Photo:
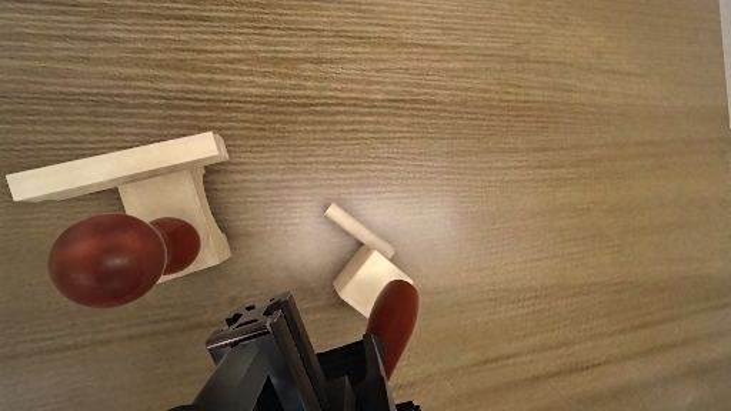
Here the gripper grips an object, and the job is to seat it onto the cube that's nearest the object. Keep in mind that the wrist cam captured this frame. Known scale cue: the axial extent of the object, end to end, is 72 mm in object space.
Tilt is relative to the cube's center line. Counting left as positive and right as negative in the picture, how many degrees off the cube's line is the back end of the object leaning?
30°

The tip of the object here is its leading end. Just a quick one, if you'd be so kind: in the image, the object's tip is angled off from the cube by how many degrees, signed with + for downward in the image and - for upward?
-17°

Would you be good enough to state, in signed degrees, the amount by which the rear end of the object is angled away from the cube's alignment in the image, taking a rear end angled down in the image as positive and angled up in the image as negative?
+17°

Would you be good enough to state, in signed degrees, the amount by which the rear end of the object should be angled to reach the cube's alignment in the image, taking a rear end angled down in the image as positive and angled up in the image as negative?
-17°

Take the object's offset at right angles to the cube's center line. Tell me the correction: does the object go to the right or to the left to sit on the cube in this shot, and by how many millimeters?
To the left, 5.4 millimeters

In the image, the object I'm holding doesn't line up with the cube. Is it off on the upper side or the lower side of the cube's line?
upper

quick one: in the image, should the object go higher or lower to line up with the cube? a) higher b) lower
b
